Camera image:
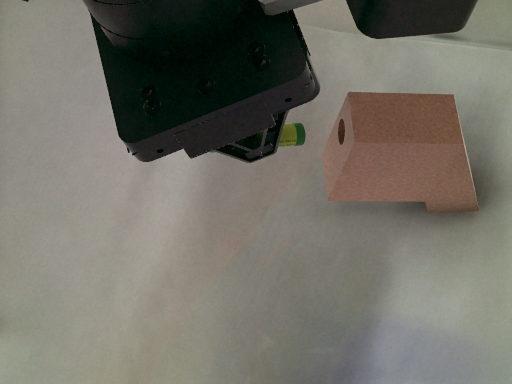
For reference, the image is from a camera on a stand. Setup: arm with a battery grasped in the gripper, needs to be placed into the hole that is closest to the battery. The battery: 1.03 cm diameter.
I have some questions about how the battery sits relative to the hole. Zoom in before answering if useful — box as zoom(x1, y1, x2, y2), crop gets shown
zoom(270, 90, 370, 190)
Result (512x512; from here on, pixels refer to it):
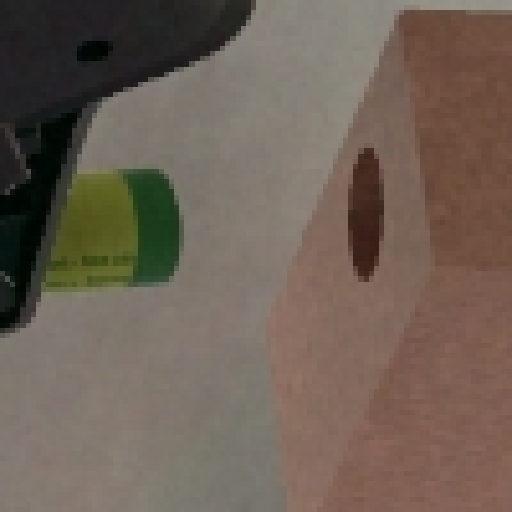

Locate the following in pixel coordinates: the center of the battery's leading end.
[172, 224]

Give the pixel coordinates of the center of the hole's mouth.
[365, 213]

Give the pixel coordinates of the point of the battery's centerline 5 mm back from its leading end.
[118, 229]

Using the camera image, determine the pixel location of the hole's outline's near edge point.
[383, 214]

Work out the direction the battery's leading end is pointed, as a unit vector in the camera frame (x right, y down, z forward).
[0.94, -0.09, 0.33]

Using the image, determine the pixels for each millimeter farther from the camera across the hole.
3.1

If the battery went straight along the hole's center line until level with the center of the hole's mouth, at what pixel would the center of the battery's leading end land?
[342, 227]

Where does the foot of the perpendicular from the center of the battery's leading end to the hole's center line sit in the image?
[193, 210]

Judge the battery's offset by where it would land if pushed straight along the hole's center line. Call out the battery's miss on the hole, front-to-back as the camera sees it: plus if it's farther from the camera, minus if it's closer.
+7.7 mm

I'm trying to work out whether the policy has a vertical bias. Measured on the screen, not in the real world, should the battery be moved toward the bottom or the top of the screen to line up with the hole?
Top

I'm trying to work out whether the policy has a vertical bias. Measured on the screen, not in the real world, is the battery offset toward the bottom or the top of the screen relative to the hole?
Bottom

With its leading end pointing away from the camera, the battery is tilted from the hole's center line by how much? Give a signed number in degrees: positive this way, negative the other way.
+10

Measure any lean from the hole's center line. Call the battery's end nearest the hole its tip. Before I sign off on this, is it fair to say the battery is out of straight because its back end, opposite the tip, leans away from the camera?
No
